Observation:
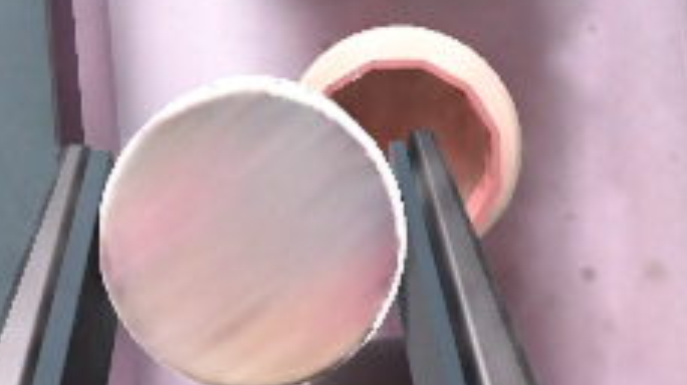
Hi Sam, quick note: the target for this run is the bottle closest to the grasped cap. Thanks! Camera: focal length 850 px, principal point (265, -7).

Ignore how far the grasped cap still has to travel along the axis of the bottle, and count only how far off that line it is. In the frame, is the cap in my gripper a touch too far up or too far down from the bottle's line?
down
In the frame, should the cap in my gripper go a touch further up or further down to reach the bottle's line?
up
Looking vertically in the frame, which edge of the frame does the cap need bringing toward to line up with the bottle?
The top edge
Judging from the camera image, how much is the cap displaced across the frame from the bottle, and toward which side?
22.1 mm toward the left
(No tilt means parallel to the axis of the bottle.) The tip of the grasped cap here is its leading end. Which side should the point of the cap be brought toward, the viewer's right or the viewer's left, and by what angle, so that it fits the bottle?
The viewer's right, 9°
